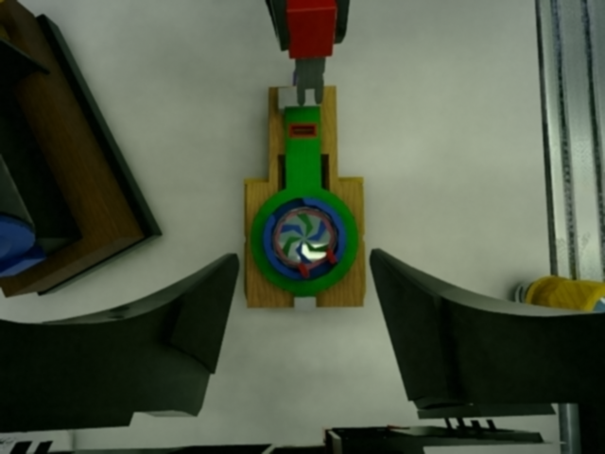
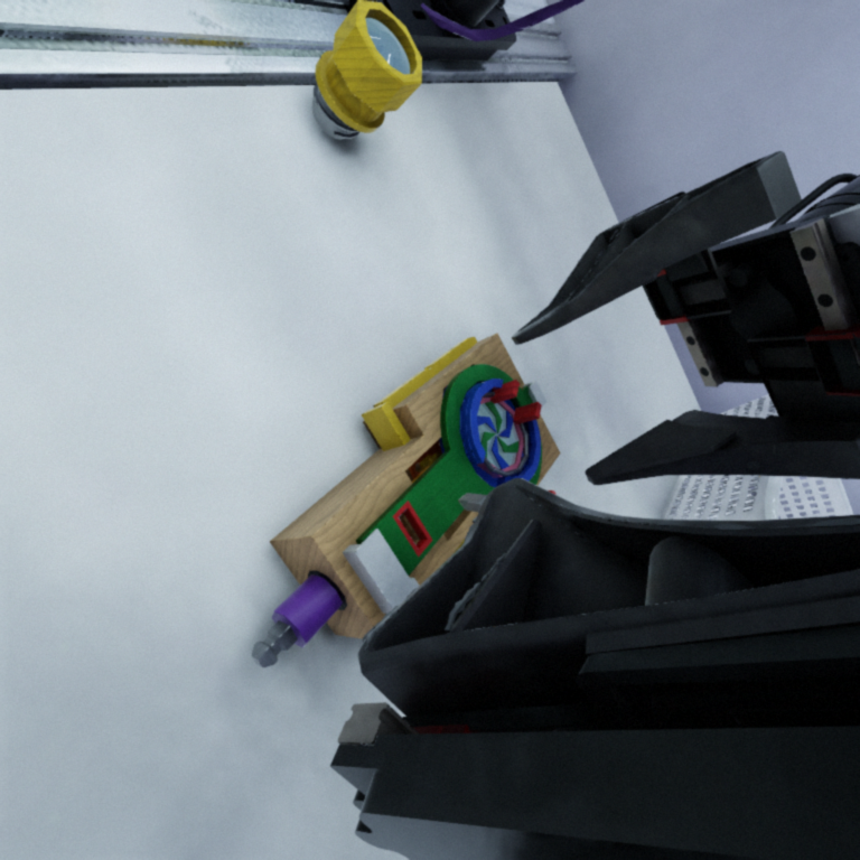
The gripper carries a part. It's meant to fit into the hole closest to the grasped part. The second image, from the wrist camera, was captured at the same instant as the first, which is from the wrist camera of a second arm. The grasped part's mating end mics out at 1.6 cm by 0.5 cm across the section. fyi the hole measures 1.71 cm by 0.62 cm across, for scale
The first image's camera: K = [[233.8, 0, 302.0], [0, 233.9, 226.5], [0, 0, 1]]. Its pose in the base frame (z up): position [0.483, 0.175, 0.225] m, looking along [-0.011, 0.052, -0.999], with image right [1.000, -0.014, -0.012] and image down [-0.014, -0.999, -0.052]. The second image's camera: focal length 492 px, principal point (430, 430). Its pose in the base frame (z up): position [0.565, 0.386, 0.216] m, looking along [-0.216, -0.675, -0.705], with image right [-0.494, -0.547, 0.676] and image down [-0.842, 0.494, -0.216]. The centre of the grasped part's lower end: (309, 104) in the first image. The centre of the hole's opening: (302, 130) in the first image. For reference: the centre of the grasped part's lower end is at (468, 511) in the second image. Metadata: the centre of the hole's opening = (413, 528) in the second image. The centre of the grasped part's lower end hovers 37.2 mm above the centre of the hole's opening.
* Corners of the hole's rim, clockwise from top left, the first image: (291, 126), (313, 126), (313, 134), (291, 134)
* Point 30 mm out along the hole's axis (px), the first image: (302, 109)
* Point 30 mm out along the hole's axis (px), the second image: (460, 523)
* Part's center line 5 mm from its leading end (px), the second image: (475, 512)
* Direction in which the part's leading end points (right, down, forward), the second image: [-0.49, 0.05, 0.87]
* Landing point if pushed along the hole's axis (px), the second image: (408, 519)
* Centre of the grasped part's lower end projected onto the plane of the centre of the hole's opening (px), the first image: (308, 130)

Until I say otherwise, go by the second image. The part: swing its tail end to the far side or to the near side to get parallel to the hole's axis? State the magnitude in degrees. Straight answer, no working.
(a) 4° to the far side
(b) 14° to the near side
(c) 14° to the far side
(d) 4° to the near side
c

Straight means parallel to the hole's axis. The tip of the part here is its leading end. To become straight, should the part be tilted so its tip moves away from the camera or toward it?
It should be tilted so its tip moves toward the camera.

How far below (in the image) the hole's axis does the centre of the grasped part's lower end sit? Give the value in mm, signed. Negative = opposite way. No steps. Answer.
-4.3

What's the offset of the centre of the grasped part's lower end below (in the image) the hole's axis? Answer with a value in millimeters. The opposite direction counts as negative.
-4.3

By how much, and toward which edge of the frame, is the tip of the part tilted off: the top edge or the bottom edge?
10° toward the top edge

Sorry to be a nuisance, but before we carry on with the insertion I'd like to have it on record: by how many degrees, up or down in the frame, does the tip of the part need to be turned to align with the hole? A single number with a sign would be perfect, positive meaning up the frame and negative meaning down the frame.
-10°

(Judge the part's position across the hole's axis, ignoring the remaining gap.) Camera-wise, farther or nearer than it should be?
Nearer

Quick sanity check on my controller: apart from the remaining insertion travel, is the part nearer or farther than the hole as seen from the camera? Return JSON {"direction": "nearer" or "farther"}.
{"direction": "nearer"}
